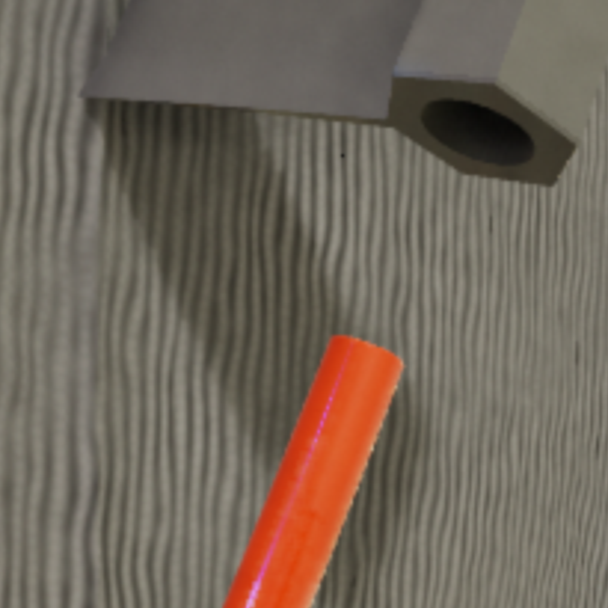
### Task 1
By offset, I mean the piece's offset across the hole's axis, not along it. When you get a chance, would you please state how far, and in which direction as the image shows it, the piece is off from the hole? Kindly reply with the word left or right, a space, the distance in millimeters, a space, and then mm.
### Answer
left 2 mm

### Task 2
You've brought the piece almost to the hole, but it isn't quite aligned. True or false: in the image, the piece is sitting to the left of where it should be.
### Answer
True

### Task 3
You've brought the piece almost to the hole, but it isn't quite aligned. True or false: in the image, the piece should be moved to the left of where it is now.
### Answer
False

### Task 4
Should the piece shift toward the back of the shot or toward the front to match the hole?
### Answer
Toward the back

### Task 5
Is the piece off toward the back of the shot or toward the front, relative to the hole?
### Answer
Toward the front

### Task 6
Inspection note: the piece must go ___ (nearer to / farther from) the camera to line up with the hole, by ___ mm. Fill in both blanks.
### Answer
Farther from, 4 mm
